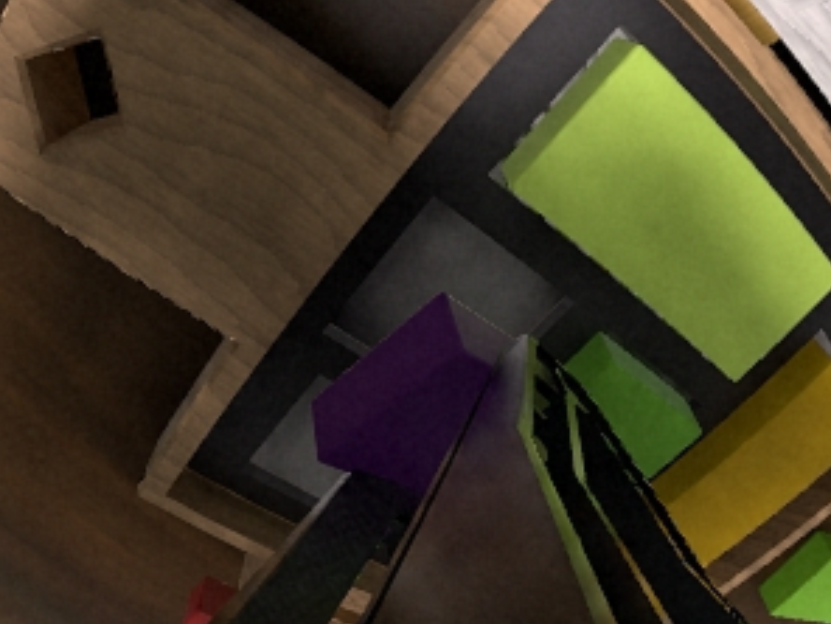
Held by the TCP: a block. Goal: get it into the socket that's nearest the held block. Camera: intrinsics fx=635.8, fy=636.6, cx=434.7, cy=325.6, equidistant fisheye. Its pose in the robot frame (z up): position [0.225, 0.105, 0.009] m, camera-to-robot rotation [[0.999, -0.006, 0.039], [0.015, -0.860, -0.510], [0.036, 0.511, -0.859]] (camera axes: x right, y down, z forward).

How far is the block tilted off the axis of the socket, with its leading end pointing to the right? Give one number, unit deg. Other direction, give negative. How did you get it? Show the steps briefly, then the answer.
Leading end at (436, 382)
10 mm back along its center line: (451, 436)
If it were straight, that would be at (438, 425)
The difference has a component of 11.0 px to the right
At about 7.21 px/mm, that's 11.0 / 7.21 = 1.5 mm
Its back end leans asin(1.5 / 10) = 9° that way, so its leading end points to the left
Final answer: -9

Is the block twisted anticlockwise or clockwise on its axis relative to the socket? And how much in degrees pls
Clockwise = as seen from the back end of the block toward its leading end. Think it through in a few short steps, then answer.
Across its leading end, its midline runs from (375, 428) to (504, 329)
Matched to the socket, that would run from (382, 431) to (497, 325)
So it's rolled about 7° clockwise
Final answer: 7° clockwise

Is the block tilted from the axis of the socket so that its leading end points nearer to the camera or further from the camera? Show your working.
Leading end at (436, 382)
10 mm back along its center line: (451, 436)
If it were straight, that would be at (438, 425)
The difference has a component of 15.0 px further from the camera
At about 5.48 px/mm, that's 15.0 / 5.48 = 2.7 mm
Its back end leans asin(2.7 / 10) = 16° that way, so its leading end points nearer to the camera
Final answer: nearer

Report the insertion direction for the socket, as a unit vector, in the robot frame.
[0.00, 0.00, -1.00]

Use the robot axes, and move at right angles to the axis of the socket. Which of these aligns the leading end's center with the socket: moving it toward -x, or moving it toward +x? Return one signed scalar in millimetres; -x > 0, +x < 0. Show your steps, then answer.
Move to the right ≈ 2.8 mm, along [1.00, 0.09, 0.00]
Move further from the camera ≈ -4.1 mm, along [0.09, -1.00, 0.00]
x: 2.8 × 1.0 + -4.1 × 0.09 = 2.4 mm
Final answer: -2.4

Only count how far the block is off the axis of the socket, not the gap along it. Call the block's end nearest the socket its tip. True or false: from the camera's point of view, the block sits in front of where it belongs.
False

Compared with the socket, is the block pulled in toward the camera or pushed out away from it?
Pushed out

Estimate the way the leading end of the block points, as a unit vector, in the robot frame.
[-0.18, 0.26, -0.95]

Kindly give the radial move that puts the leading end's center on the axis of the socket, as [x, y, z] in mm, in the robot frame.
[2.4, 4.3, 0.0]

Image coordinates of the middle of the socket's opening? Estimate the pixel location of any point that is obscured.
(448, 317)

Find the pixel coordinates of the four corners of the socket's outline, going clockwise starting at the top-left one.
(433, 194), (575, 302), (460, 417), (321, 332)

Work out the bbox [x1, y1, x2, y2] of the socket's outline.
[321, 194, 575, 417]

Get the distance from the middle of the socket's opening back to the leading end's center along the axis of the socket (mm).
12.0

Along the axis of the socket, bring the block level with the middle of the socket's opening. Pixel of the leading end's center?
(433, 340)
